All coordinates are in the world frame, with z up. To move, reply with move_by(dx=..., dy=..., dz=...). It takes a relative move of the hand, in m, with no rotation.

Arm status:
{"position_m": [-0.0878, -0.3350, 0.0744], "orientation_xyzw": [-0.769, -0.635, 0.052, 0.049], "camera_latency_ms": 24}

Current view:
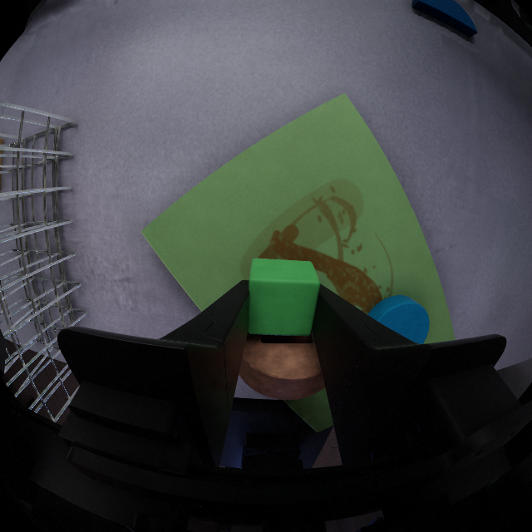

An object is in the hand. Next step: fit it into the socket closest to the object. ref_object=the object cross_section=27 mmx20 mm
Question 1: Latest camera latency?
24 ms
